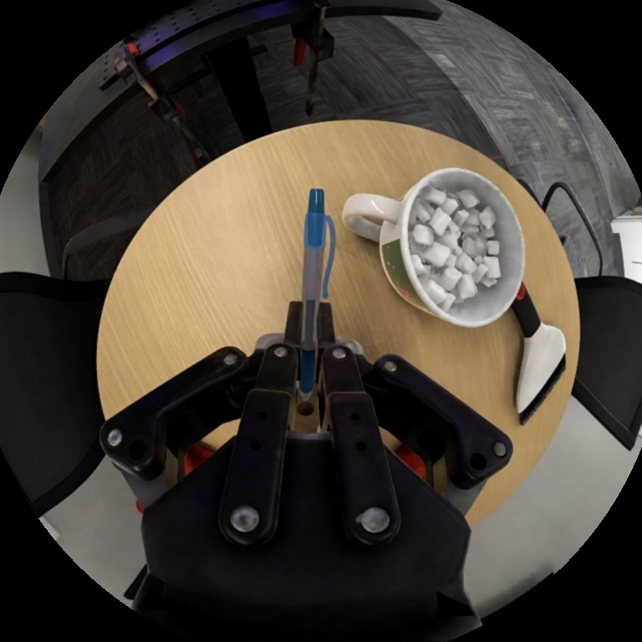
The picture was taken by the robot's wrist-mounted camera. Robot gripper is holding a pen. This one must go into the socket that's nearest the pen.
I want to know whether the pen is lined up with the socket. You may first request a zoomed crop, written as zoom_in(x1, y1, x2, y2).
zoom_in(250, 350, 350, 450)
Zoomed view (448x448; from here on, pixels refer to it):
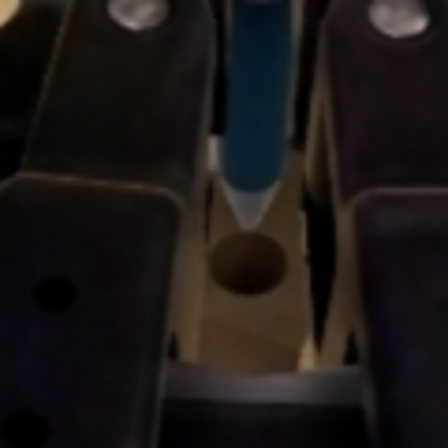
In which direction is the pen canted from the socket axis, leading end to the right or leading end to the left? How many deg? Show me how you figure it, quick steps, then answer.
Leading end at (248, 226)
30 mm back along its center line: (254, 99)
If it were straight, that would be at (255, 99)
The difference has a component of 1.1 px to the left
At about 6.95 px/mm, that's 1.1 / 6.95 = 0.2 mm
Its rear end leans asin(0.2 / 30) = 0° that way
So: 0°
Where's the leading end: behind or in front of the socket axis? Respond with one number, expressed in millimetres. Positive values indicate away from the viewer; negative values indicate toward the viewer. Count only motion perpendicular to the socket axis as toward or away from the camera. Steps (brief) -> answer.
Leading end at (248, 226), socket at (248, 263)
Gap along the axis ≈ 1.0 mm
Pushed straight in, it lands at (248, 230)
Its miss has a component of 33.2 px away from the viewer
Scale that way ≈ 4.91 px/mm
Offset = 33.2 / 4.91 = 6.8 mm
So: 6.8
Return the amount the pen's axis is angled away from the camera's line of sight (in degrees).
37°
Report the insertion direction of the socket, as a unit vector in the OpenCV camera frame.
[-0.08, 0.83, 0.55]
